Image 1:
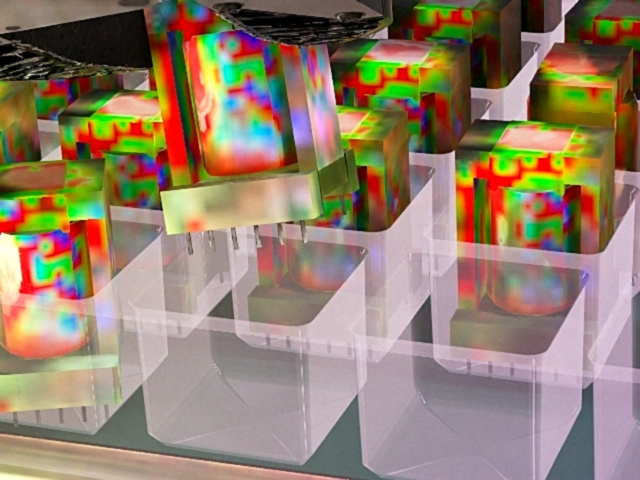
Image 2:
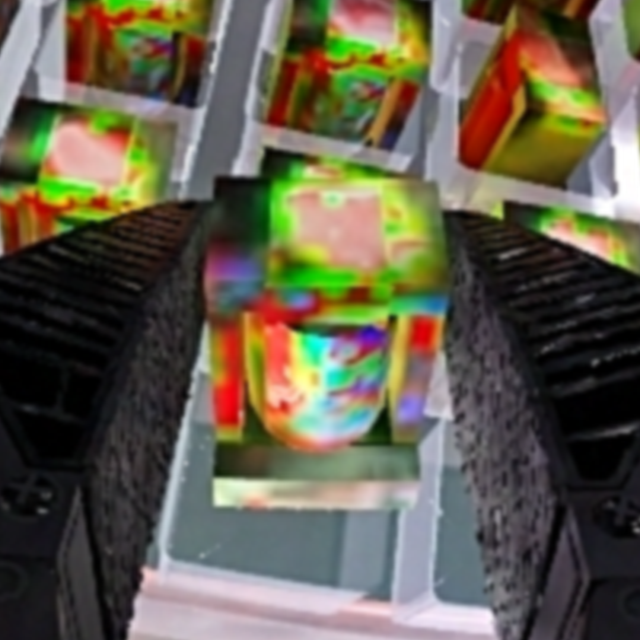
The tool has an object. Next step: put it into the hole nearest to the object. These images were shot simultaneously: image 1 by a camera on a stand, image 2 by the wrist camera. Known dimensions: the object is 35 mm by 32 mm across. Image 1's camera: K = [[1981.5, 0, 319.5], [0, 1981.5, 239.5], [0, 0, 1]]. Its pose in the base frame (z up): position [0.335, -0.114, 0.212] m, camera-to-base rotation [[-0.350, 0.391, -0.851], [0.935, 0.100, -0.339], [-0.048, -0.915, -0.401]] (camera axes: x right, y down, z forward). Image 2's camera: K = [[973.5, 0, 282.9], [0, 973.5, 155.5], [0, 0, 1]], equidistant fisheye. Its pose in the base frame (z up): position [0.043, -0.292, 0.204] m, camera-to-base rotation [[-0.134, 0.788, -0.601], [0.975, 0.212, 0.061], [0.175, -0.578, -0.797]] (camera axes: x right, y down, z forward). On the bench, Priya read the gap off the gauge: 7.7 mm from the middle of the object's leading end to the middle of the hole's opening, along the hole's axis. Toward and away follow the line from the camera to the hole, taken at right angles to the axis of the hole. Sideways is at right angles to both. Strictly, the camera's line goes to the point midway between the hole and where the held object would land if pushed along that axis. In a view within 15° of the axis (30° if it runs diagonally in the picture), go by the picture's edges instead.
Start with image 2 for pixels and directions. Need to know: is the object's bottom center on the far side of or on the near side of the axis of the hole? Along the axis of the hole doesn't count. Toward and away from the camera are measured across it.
Far side
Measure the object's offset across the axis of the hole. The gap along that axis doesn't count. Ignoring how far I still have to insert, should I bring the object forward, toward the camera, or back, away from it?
I should bring it forward.
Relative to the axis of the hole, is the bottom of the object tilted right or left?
Right
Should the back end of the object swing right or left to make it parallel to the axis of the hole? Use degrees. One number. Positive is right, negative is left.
14
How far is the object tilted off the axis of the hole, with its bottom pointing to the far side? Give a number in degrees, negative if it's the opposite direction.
-6
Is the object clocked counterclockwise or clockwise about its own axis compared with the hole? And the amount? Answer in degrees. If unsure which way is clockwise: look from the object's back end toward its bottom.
6 deg counterclockwise
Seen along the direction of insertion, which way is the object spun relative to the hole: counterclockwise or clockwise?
It's spun counterclockwise.
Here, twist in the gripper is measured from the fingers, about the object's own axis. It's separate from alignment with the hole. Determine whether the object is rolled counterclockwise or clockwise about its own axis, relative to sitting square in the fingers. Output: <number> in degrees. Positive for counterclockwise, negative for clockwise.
2
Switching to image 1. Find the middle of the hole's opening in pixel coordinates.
(250, 276)
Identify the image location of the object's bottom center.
(269, 234)
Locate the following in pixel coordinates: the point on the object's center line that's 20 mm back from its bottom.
(254, 141)
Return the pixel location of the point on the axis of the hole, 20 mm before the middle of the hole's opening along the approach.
(244, 188)
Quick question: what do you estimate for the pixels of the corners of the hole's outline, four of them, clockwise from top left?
(123, 305), (201, 229), (372, 248), (305, 327)
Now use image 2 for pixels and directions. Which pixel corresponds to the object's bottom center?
(313, 433)
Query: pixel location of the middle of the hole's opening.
(286, 472)
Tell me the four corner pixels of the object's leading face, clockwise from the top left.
(243, 361), (383, 364), (391, 511), (235, 509)
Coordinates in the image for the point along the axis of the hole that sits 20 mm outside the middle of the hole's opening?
(309, 436)
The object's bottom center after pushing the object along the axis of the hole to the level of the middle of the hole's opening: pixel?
(304, 447)
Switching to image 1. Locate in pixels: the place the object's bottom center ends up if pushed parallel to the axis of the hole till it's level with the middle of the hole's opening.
(271, 266)
